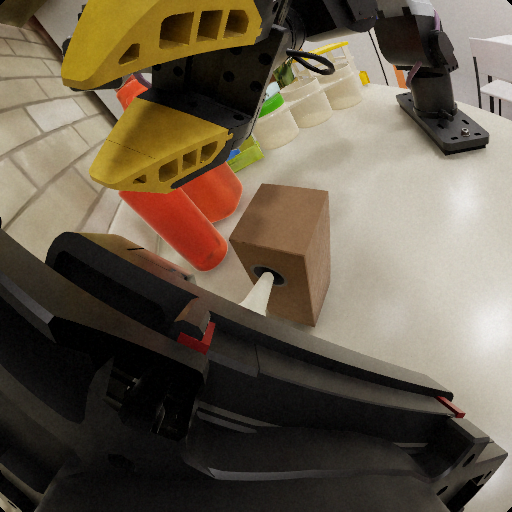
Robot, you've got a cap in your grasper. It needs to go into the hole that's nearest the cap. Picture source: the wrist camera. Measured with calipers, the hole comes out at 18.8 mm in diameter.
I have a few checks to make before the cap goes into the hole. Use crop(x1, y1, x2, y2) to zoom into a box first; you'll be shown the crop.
crop(230, 230, 330, 330)
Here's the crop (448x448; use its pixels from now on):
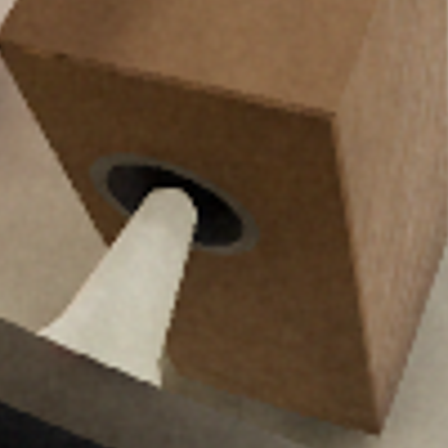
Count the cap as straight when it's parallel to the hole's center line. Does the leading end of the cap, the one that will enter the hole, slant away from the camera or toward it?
away
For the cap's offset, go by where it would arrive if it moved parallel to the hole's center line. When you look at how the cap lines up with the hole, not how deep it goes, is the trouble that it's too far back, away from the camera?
No
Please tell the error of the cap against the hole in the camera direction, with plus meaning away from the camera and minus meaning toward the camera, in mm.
-5 mm
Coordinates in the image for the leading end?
[177, 196]
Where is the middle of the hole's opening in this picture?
[173, 206]
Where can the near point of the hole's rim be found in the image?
[186, 177]
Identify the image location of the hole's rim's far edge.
[162, 231]
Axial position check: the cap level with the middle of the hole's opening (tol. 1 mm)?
Yes
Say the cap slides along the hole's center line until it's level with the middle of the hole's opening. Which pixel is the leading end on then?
[179, 191]
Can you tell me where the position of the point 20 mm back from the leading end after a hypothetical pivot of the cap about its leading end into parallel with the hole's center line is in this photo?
[110, 340]
